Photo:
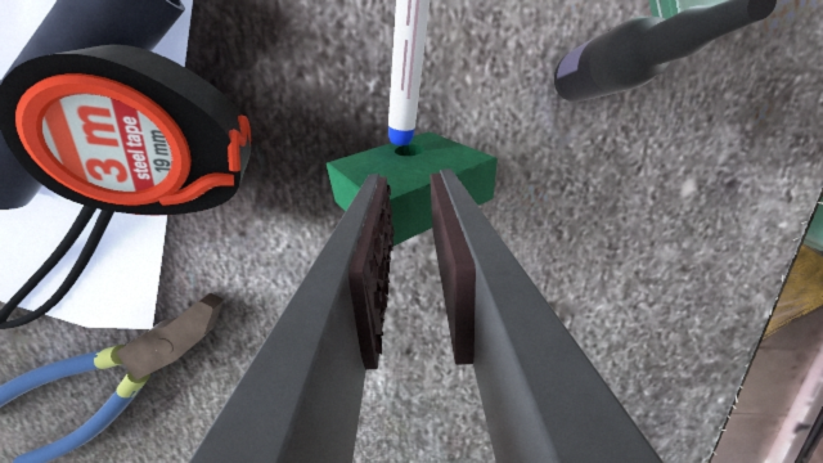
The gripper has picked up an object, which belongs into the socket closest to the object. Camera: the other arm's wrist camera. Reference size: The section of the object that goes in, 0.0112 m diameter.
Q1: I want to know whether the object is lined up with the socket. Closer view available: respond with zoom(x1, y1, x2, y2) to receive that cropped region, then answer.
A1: zoom(340, 40, 470, 170)
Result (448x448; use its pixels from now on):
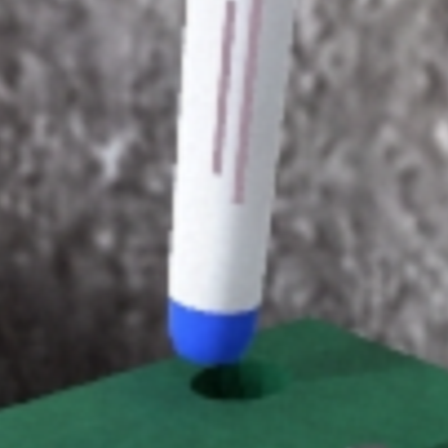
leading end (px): (208, 363)
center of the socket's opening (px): (240, 380)
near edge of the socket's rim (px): (243, 401)
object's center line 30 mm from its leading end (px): (232, 105)
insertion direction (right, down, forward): [0.06, 0.80, 0.59]
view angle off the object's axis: 68 degrees
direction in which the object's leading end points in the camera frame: [-0.11, 0.79, 0.60]
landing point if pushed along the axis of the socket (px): (210, 385)
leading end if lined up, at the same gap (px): (239, 358)

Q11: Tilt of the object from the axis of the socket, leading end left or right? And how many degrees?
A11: left, 10 degrees
